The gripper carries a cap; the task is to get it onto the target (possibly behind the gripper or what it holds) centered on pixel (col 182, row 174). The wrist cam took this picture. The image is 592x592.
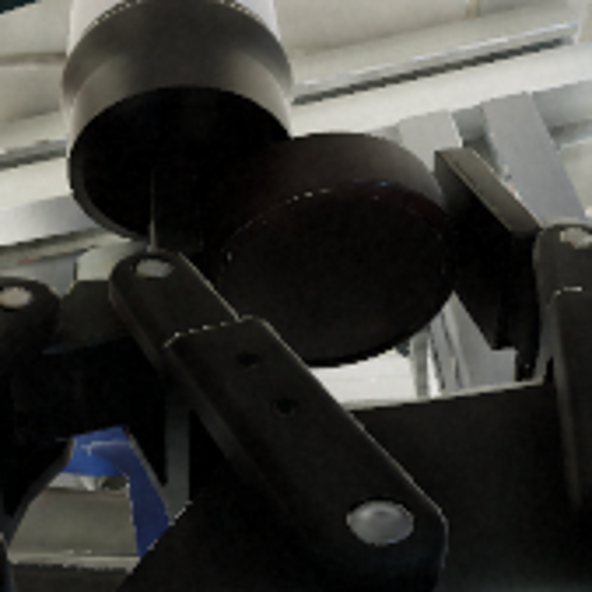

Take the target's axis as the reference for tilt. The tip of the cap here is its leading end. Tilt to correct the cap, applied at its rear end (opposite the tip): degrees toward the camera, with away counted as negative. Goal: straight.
-7°
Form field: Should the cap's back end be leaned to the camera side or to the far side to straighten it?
The back end should be leaned 7° to the far side.
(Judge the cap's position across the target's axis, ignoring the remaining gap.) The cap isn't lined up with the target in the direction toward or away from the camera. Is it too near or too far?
Too far
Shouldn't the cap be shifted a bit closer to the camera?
Yes
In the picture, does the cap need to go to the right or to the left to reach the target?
It needs to go to the left.
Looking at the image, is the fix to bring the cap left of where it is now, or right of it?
The fix is to bring it left.
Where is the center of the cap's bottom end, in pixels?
(321, 232)
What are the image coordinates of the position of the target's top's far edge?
(198, 247)
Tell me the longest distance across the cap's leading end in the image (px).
250 px
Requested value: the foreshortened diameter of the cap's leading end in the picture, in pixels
183 px
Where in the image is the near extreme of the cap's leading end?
(312, 131)
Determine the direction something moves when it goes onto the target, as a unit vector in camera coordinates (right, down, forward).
[-0.03, -0.66, 0.75]
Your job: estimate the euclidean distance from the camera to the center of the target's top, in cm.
16.1 cm
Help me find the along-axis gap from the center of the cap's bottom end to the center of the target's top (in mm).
6.3 mm
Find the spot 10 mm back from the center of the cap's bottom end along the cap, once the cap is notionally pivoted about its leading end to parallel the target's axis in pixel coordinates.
(330, 276)
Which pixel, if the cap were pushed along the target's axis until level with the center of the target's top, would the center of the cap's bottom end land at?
(316, 206)
